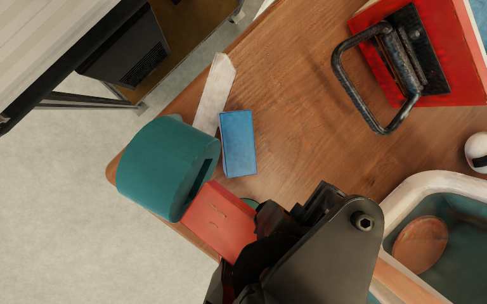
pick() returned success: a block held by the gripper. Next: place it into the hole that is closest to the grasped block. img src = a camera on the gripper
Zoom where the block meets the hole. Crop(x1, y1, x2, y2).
crop(120, 140, 260, 280)
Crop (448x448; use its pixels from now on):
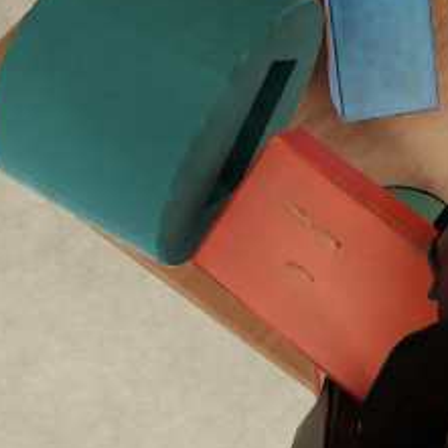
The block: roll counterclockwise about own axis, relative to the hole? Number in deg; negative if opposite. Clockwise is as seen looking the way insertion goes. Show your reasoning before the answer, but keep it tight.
Across its leading end, its midline runs from [206, 251] to [287, 127]
Matched to the hole, that would run from [206, 251] to [287, 127]
So it's rolled about 0°
Answer: 0
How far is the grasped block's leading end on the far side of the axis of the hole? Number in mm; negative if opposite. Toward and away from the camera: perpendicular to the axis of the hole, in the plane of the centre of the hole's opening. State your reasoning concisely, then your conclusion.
Leading end at [246, 190], hole at [253, 130]
Gap along the axis ≈ 5.4 mm
Pushed straight in, it lands at [221, 176]
Its miss has a component of 4.6 px closer to the camera
Scale that way ≈ 1.32 px/mm
Offset = 4.6 / 1.32 = 3.5 mm
Answer: -3.5
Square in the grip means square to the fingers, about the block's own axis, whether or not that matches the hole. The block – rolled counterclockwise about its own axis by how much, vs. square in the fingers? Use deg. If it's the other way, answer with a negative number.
-1
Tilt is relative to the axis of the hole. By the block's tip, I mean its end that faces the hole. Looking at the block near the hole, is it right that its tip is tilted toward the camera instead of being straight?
No
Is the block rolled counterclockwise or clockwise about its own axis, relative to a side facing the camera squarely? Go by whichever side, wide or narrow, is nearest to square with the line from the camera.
counterclockwise
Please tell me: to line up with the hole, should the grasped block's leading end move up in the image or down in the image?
up
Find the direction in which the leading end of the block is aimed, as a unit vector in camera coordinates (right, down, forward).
[-0.81, -0.55, 0.20]
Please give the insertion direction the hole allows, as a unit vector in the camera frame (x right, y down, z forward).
[-0.89, -0.43, 0.13]
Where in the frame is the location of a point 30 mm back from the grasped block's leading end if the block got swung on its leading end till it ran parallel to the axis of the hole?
[389, 266]
